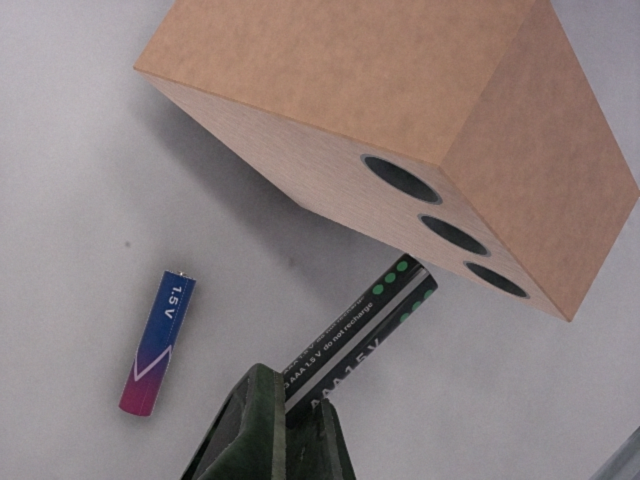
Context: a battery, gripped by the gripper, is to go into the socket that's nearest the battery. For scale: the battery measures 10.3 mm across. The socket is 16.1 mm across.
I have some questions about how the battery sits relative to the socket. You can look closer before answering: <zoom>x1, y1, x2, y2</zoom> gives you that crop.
<zoom>200, 120, 560, 480</zoom>
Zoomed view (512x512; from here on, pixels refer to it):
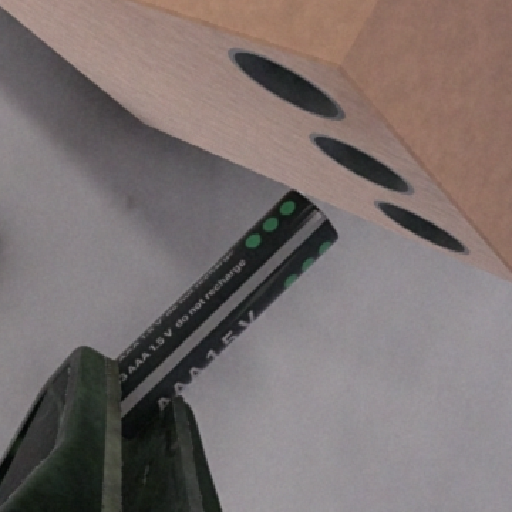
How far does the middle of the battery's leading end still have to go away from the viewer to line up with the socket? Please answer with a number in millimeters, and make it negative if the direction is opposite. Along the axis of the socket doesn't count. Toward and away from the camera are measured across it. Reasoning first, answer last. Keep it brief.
Leading end at [316, 211], socket at [361, 164]
Gap along the axis ≈ 10.0 mm
Pushed straight in, it lands at [349, 154]
Its miss has a component of 2.9 px toward the viewer
Scale that way ≈ 1.37 px/mm
Offset = 2.9 / 1.37 = 2.1 mm
So: 2.1
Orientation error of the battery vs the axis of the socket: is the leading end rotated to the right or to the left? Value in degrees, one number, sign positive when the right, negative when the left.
16
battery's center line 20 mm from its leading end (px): [220, 304]
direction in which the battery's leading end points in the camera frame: [0.72, -0.69, 0.09]
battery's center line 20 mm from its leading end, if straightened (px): [250, 328]
